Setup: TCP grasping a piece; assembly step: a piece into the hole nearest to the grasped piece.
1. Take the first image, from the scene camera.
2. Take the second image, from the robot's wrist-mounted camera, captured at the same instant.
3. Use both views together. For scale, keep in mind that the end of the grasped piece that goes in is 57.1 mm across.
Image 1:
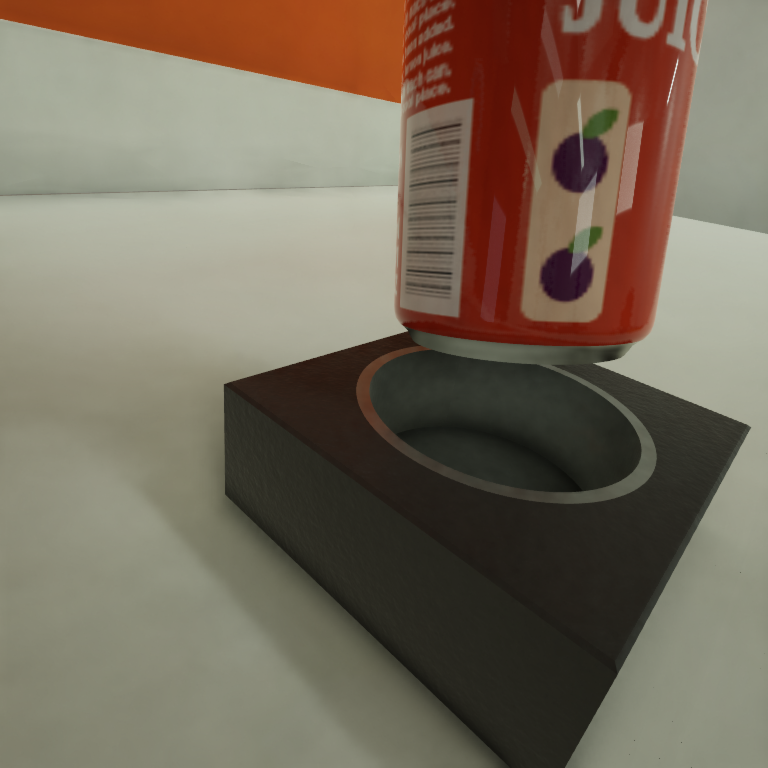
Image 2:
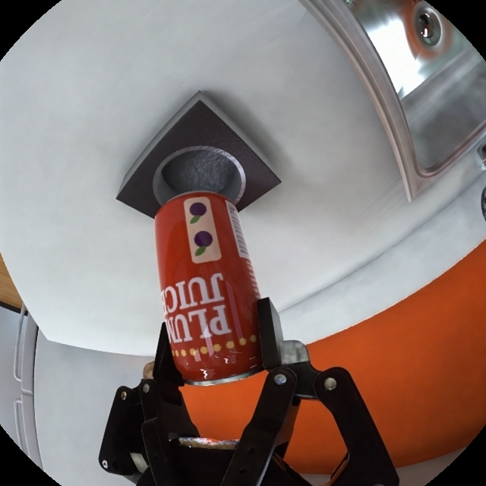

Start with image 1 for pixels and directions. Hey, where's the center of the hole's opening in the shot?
(500, 404)
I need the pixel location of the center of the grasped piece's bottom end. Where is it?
(513, 343)
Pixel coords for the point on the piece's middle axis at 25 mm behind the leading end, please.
(524, 233)
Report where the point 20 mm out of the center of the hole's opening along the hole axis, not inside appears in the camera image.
(525, 318)
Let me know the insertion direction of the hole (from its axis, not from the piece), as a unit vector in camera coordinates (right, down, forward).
[-0.14, 0.88, 0.46]
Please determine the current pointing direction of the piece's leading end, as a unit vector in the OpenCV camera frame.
[-0.03, 0.97, 0.25]
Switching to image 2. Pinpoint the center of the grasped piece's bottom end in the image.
(194, 212)
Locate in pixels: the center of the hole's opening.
(199, 187)
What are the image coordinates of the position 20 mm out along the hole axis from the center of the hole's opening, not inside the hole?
(200, 207)
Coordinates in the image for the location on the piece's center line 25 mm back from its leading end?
(200, 244)
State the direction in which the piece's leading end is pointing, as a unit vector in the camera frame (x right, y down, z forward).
[-0.24, -0.90, 0.37]
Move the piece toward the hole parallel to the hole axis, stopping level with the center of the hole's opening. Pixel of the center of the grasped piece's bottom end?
(194, 203)
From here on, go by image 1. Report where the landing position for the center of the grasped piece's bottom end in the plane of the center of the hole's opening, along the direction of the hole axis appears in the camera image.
(504, 377)
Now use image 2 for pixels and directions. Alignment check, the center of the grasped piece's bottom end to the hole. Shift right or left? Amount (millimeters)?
Right, 3.9 mm
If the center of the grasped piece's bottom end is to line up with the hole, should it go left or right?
Right
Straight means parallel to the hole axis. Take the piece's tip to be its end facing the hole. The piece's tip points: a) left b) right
a
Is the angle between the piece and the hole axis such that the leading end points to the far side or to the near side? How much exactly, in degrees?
Near side, 13°
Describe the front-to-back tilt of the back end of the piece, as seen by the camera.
Leaning away from the camera
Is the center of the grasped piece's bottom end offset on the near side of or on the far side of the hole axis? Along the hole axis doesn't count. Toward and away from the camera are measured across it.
Far side
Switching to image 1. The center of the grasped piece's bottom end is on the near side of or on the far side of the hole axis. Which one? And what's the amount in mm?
Far side, 14.5 mm
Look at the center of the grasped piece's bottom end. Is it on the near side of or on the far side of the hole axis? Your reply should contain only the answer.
Far side
